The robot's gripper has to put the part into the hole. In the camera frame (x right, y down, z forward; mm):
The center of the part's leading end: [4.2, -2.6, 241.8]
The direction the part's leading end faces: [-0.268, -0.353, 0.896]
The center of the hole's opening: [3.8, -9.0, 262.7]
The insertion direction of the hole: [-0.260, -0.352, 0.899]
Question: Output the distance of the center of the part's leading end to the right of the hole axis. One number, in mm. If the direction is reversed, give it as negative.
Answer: -5.3
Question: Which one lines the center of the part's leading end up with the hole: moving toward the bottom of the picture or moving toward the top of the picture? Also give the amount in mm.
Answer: 1.7 mm down
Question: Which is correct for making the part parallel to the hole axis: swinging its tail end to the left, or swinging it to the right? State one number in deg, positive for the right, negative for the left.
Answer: 0
